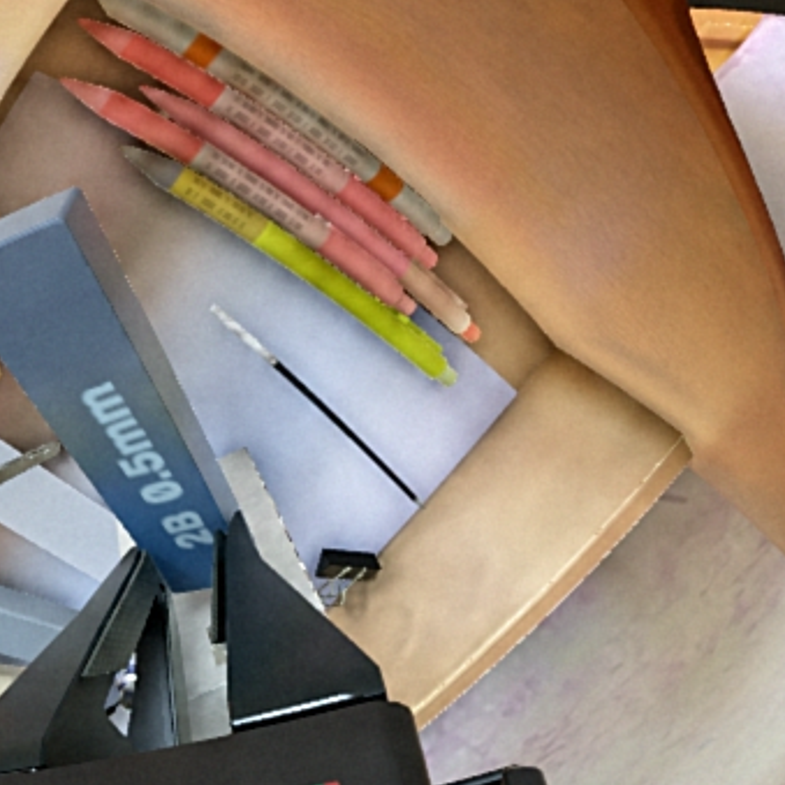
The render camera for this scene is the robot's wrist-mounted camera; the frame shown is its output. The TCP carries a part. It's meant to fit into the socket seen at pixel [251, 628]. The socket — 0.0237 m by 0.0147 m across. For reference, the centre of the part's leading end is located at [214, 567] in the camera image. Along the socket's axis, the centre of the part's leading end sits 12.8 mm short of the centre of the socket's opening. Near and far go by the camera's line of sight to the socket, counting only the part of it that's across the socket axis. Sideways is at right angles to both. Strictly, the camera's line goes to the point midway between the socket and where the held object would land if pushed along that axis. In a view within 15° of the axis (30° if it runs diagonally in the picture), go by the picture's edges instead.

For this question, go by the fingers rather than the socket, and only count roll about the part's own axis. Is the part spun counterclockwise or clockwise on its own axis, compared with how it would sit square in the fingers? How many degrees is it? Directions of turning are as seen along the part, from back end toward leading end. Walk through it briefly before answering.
Across its leading end, its midline runs from [174, 573] to [256, 560]
Square in the fingers, that would run from [174, 578] to [255, 555]
So it's rolled about 8° clockwise
So: clockwise, 8°
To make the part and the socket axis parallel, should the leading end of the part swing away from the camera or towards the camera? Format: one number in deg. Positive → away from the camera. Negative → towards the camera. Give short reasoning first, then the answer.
If it were straight, the part would be seen about 50° from end-on
It's seen about 38° from end-on
Its back end leans 50 - 38 = 12° towards the camera, so its leading end points away from the camera
So: -12
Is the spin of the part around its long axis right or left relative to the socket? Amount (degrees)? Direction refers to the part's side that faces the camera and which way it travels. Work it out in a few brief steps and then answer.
Across its leading end, its midline runs from [174, 573] to [256, 560]
Matched to the socket, that would run from [175, 584] to [253, 549]
So it's rolled about 18° left
So: left, 18°
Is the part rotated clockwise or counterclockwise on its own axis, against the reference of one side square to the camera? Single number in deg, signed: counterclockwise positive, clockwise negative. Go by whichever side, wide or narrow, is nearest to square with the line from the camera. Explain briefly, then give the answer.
Across its leading end, its midline runs from [174, 573] to [256, 560]
Square to the camera, that would run from [177, 589] to [251, 545]
So it's rolled about 27° clockwise
So: -27
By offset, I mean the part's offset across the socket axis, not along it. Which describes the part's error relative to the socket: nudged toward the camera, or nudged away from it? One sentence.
It's nudged away from the camera.
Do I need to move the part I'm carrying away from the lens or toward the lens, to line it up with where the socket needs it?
I need to move it toward the lens.
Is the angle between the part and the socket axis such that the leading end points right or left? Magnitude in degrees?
left, 1°
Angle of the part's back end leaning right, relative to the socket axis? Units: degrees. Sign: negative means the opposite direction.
1
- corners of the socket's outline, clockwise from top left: [206, 627], [284, 590], [300, 628], [216, 667]
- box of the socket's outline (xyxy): [206, 590, 300, 667]
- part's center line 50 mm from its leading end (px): [136, 438]
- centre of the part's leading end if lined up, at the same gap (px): [232, 598]
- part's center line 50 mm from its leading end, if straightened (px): [120, 419]
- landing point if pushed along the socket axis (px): [233, 597]
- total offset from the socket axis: 14.0 mm
